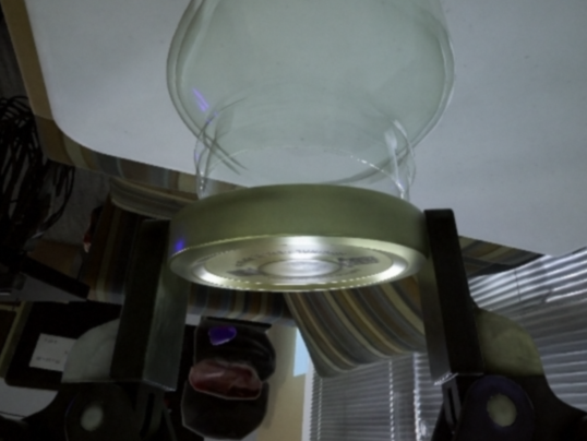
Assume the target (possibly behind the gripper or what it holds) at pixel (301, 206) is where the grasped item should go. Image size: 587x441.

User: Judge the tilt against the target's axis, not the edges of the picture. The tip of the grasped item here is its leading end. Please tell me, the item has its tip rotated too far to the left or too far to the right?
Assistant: Too far to the left.
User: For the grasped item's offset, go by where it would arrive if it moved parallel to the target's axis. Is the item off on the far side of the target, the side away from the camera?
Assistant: Yes
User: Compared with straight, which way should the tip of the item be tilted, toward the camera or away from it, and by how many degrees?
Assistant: Away from the camera, 7°
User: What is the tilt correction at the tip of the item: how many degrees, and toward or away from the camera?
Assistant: 7° away from the camera
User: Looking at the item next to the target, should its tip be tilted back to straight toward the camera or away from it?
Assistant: Its tip should be tilted back away from the camera.
